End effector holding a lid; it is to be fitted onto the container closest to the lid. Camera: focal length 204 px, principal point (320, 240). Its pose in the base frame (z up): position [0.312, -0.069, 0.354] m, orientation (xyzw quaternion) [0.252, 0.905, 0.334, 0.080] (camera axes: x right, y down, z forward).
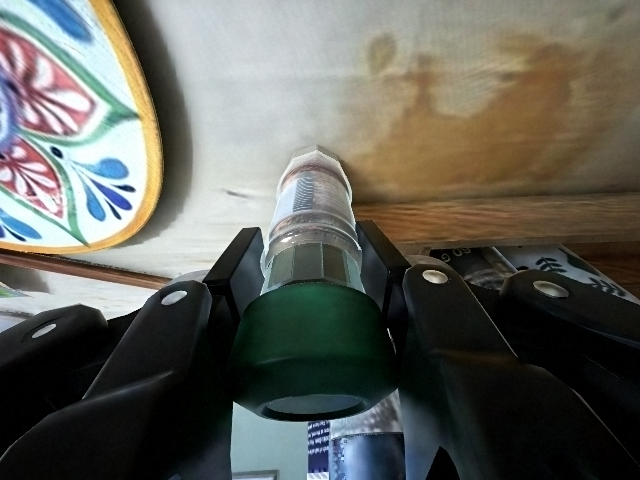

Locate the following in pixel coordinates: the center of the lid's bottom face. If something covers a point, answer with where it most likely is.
(312, 324)
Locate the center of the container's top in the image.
(313, 309)
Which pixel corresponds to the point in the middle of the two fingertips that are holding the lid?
(309, 243)
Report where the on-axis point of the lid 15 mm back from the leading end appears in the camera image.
(313, 385)
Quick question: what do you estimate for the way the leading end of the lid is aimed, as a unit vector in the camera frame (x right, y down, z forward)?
[-0.05, -0.64, 0.76]
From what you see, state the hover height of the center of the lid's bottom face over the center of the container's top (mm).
7.3 mm
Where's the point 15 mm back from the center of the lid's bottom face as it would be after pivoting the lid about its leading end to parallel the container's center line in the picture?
(312, 385)
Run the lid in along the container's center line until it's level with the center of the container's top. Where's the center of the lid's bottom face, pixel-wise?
(312, 302)
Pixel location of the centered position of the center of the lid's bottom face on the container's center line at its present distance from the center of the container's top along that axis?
(312, 330)
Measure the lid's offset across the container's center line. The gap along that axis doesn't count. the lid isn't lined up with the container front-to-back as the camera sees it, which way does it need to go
back, away from the camera
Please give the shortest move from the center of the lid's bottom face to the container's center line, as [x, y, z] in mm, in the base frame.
[1.9, 3.2, 0.0]
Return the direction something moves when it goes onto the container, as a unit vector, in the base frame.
[0.00, 0.00, -1.00]
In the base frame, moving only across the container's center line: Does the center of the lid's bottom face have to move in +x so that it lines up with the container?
yes
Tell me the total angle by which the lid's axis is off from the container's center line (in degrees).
1°
